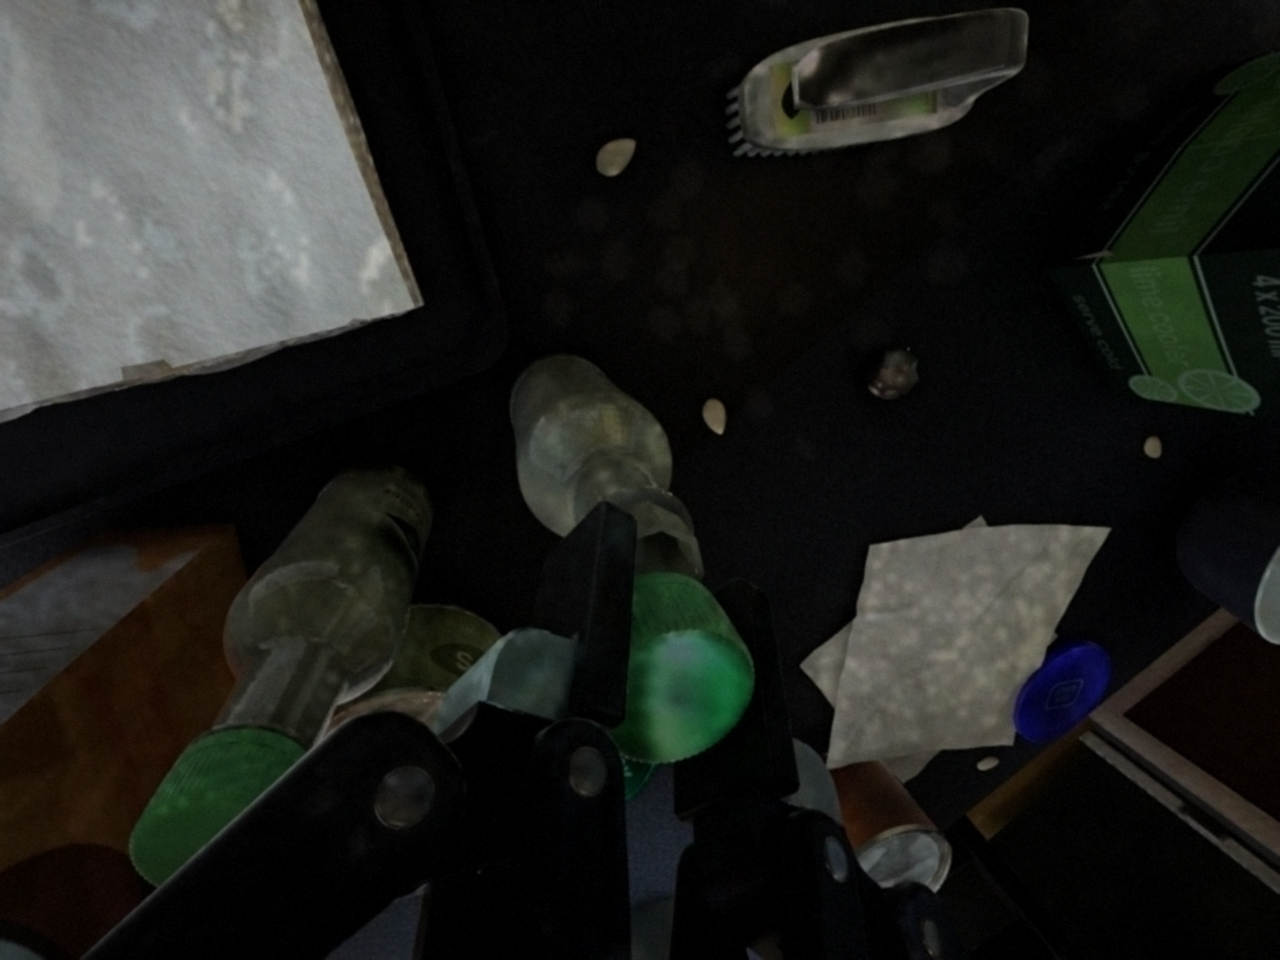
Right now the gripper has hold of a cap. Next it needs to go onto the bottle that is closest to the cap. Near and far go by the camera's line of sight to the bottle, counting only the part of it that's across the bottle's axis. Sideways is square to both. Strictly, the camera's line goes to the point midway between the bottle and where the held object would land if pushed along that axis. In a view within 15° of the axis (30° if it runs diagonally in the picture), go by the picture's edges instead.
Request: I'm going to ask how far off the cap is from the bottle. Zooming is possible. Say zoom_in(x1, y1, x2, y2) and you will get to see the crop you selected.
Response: zoom_in(520, 450, 780, 710)
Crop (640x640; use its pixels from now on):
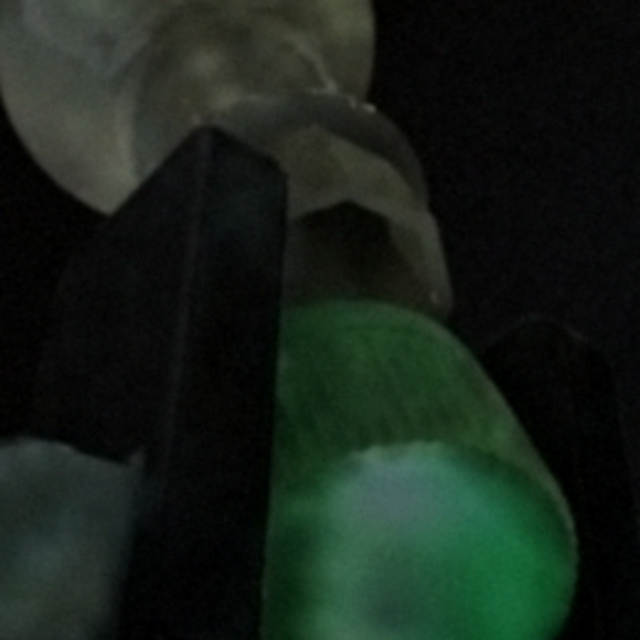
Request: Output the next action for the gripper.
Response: Shift the cap 5.7 mm right and 2.5 mm closer to the camera. Then push it straight on.
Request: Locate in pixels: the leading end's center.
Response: (321, 460)
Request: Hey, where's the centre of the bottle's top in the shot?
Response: (330, 304)
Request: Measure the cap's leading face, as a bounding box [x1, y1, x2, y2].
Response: [139, 299, 494, 609]
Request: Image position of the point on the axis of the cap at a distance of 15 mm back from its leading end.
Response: (384, 609)
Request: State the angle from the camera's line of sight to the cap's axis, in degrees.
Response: 40°
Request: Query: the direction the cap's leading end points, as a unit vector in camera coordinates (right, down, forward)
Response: [-0.24, -0.35, 0.91]
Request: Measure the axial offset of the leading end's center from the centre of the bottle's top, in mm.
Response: 13.6 mm
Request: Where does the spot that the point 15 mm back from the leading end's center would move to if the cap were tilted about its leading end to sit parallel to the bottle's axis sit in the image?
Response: (385, 605)
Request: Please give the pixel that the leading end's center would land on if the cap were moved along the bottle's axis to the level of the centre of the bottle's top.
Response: (277, 360)
